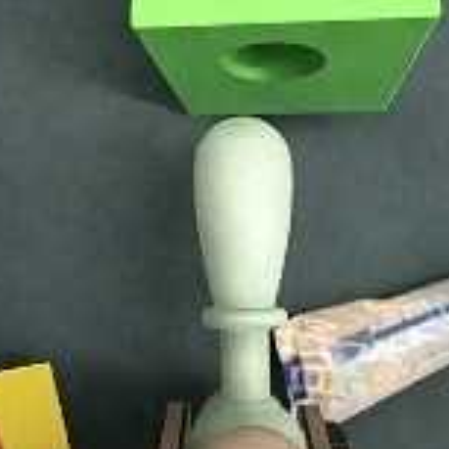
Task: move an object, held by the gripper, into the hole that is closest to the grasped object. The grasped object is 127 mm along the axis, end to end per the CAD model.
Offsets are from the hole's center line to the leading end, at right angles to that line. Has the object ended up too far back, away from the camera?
Yes

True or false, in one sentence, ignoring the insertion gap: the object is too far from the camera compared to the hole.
True, it is too far from the camera.

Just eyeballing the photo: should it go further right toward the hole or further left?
It should go further right.

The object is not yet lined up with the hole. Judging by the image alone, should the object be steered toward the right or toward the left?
Toward the right

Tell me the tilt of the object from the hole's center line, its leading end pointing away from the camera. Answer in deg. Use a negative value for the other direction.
1

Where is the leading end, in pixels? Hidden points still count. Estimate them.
[242, 117]

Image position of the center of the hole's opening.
[273, 63]

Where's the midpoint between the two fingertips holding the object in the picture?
[243, 437]

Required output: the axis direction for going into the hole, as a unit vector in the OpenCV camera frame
[0.01, -0.99, 0.12]

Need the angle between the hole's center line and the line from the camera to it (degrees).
69

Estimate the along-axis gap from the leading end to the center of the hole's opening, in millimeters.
14

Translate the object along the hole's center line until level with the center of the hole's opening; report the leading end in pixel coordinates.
[242, 77]

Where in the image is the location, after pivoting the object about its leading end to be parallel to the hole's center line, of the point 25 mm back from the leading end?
[242, 191]
